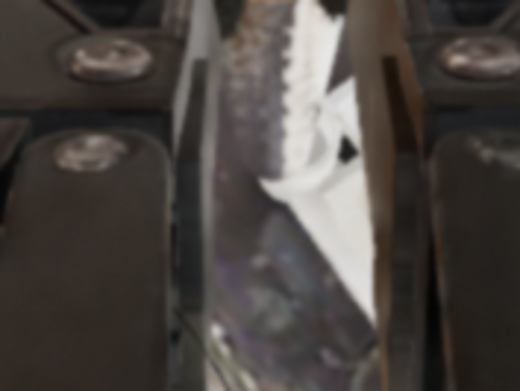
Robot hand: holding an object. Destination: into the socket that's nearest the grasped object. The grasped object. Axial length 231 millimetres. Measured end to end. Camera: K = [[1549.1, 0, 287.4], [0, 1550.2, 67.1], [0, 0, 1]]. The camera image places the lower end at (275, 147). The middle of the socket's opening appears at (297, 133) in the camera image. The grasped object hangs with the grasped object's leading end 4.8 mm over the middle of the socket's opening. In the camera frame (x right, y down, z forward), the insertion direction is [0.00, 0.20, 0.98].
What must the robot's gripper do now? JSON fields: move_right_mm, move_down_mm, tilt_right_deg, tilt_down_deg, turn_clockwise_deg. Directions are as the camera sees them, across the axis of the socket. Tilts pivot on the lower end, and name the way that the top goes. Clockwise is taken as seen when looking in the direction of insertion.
{"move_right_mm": 5.0, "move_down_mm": -3.9, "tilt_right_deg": 0, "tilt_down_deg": -4, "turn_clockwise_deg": 0}
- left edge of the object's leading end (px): (240, 147)
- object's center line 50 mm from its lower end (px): (274, 125)
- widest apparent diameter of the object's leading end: 69 px
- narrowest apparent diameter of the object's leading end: 68 px
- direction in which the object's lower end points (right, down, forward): [-0.01, 0.13, 0.99]
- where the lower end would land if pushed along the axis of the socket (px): (275, 150)
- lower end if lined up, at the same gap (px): (297, 129)
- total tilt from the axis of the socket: 4 degrees
